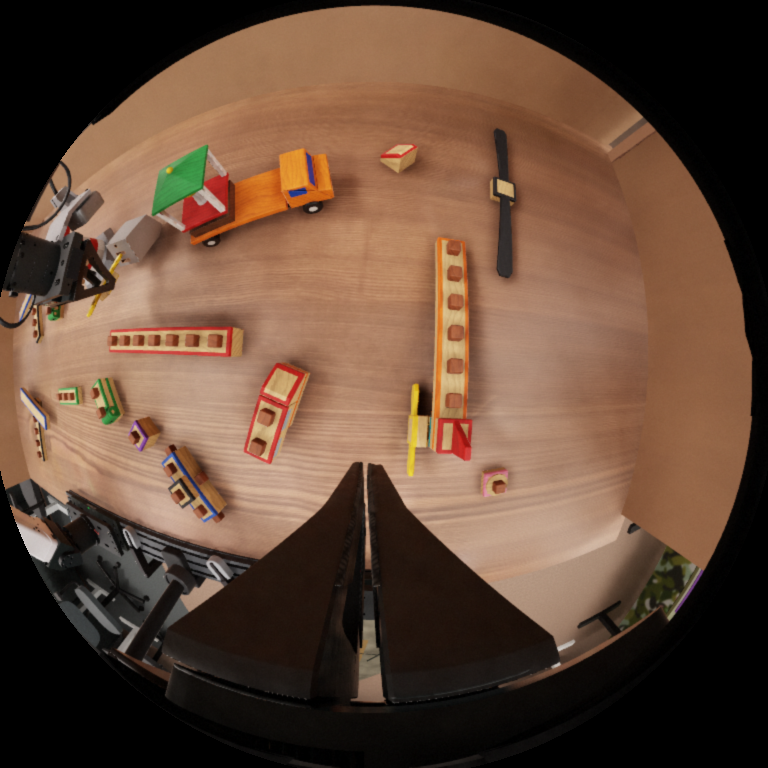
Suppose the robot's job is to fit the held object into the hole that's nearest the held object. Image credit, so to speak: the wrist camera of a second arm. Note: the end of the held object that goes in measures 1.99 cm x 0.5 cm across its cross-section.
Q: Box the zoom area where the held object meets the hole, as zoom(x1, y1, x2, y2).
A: zoom(60, 220, 160, 320)
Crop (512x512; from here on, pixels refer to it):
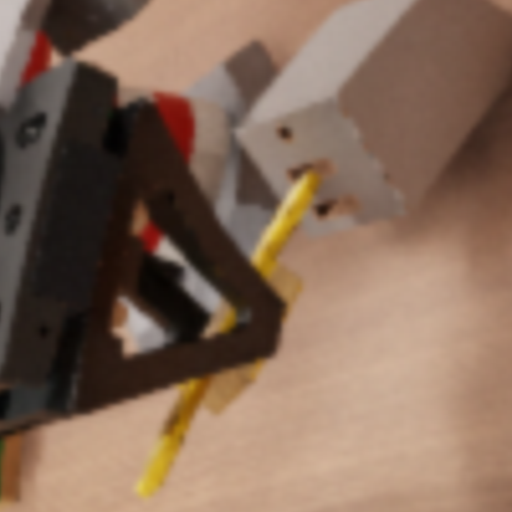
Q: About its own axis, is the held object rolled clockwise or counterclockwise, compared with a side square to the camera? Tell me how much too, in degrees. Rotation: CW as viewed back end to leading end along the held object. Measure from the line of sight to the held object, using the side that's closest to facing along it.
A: Unclear from this view: probably between 27° clockwise and 5° counterclockwise. I'd look again from closer, or from another side.
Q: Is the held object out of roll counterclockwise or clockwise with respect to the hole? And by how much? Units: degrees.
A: Hard to tell from this view: probably between 4° counterclockwise and 36° counterclockwise. A closer look or another angle would help.
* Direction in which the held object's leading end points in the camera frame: [0.02, -0.94, 0.34]
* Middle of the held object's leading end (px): [309, 182]
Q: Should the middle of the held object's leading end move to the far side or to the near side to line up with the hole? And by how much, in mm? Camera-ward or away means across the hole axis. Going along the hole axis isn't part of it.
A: Hard to tell from this view: probably between 7.0 mm to the near side and 4.0 mm to the far side. A closer look or another angle would help.
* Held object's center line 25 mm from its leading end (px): [266, 254]
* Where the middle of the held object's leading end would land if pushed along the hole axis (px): [315, 174]
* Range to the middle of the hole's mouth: 44.9 cm
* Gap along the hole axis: 2.8 mm
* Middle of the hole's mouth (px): [310, 171]
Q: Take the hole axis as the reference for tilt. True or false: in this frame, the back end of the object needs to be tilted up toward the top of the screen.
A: True
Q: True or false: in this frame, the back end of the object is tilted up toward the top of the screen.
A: False
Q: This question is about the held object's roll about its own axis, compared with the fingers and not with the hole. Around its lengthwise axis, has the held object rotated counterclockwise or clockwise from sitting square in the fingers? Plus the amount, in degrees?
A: Can't tell exactly from this view: probably between 4° clockwise and 28° counterclockwise. A closer look or another angle would help.
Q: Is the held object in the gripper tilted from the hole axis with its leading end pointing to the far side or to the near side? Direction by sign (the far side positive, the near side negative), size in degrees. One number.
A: 0
